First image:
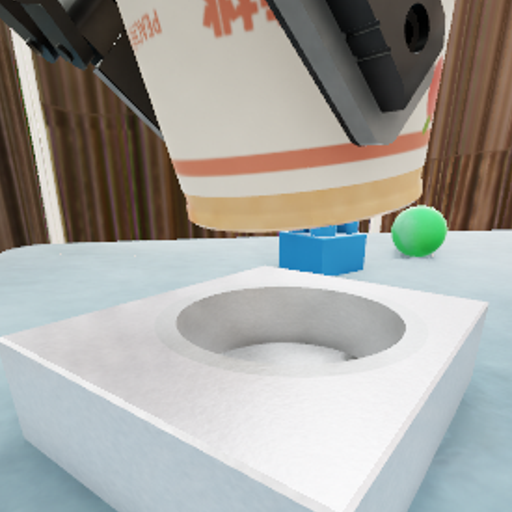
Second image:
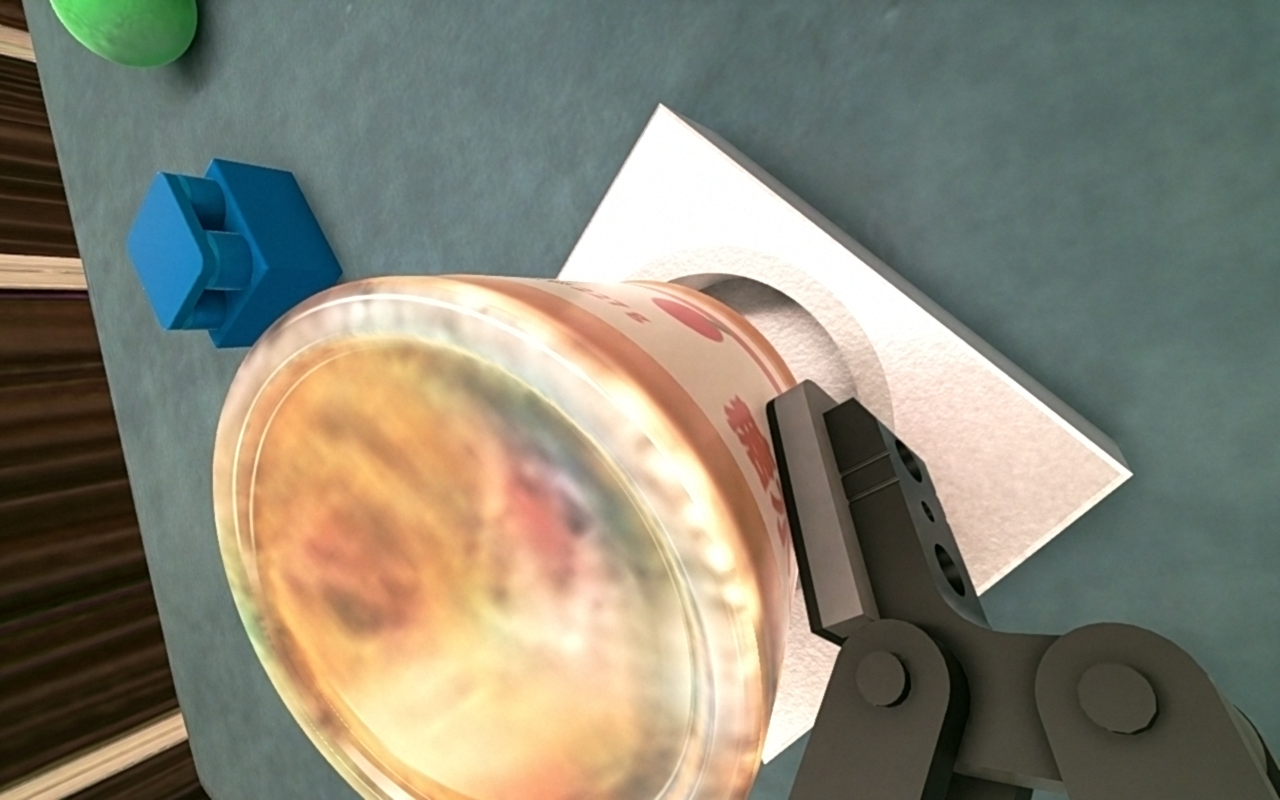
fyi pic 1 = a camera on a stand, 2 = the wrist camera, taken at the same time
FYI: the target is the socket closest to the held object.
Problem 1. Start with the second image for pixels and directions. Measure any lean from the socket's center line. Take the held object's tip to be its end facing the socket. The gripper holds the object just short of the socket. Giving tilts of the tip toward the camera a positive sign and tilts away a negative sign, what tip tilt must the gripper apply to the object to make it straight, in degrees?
+2.8°
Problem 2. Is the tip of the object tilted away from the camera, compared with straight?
Yes
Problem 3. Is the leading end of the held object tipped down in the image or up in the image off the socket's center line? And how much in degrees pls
up, 9.5°
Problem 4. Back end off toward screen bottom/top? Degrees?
Toward screen bottom, 9.5°
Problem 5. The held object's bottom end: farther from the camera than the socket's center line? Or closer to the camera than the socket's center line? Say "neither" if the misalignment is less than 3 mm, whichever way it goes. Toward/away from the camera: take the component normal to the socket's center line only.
closer
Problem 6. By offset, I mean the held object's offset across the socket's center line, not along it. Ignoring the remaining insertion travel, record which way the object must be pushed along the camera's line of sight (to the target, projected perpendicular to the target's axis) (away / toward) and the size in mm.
Away, 5.7 mm
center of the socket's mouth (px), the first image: [290, 315]
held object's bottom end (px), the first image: [302, 202]
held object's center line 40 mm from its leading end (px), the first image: [290, 52]
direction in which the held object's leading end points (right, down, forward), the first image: [0.11, 0.87, 0.48]
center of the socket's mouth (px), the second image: [706, 427]
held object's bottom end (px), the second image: [648, 448]
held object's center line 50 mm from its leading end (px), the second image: [515, 553]
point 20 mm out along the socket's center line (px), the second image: [672, 439]
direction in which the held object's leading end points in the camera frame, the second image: [0.42, -0.26, 0.87]
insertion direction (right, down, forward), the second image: [0.52, -0.12, 0.84]
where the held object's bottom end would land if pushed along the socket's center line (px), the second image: [724, 420]
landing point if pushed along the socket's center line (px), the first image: [297, 319]
